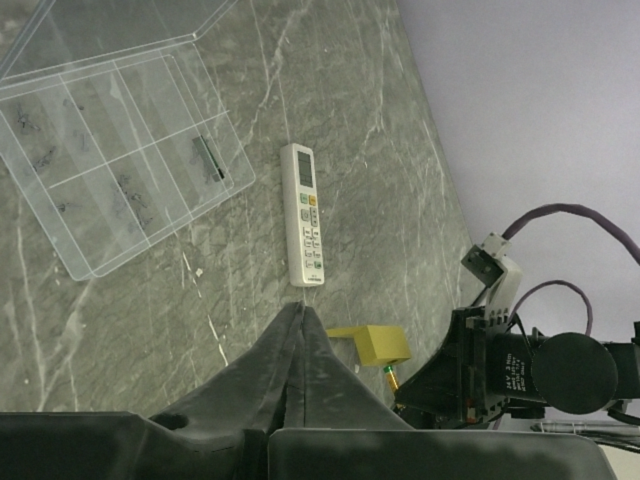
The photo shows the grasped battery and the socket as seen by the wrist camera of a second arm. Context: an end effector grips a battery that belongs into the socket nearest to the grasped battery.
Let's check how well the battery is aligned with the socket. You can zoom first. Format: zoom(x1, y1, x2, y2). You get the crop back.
zoom(340, 320, 440, 420)
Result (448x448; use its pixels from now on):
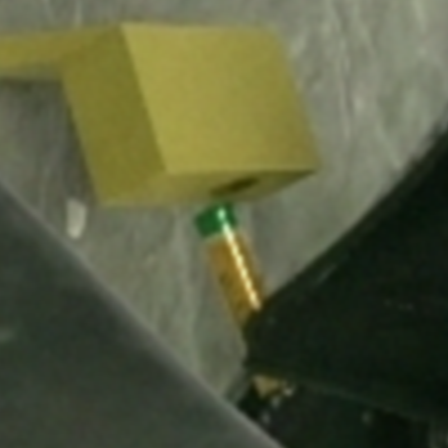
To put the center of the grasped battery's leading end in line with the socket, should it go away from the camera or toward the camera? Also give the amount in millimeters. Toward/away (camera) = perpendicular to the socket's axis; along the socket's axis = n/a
Unclear from this view: probably between 9 mm toward and 11 mm away. I'd look again from closer, or from another side.
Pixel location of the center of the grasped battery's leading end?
[209, 205]
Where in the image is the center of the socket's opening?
[232, 187]
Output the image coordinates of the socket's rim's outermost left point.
[205, 195]
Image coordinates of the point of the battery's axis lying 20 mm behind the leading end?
[243, 289]
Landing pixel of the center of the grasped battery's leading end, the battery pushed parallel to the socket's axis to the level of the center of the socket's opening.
[206, 195]
